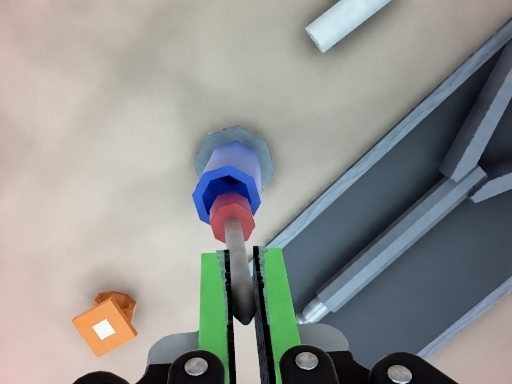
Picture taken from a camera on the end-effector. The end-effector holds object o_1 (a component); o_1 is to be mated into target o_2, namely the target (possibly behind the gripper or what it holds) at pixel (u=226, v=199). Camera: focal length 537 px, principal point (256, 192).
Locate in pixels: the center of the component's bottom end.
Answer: (230, 211)
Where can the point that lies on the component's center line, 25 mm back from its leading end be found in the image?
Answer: (233, 227)
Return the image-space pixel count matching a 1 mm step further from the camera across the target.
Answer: 2.1
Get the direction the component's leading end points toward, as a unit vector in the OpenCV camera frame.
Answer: [-0.08, -0.22, 0.97]
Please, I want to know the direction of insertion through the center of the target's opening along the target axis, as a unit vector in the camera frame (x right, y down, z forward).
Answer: [0.01, -0.24, 0.97]
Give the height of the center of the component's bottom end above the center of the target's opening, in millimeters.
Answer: 3.8
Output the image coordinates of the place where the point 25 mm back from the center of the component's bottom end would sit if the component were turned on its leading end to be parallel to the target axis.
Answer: (227, 228)
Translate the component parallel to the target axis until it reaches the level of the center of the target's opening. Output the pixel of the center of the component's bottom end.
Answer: (231, 209)
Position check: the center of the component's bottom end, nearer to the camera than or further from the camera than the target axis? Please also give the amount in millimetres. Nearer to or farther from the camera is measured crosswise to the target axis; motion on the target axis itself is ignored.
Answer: 4.3 mm further
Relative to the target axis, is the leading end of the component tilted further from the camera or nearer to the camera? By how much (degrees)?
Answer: 2° further
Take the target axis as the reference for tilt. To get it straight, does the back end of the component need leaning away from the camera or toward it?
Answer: Away from the camera
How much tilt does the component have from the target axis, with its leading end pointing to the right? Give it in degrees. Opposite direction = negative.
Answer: -5
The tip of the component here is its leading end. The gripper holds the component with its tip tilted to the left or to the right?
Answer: The tip is tilted to the left.
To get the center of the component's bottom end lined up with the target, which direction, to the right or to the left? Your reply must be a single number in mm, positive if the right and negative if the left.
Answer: -3.1
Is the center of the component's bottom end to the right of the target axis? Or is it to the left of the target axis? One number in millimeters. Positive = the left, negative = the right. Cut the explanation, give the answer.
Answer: -3.1
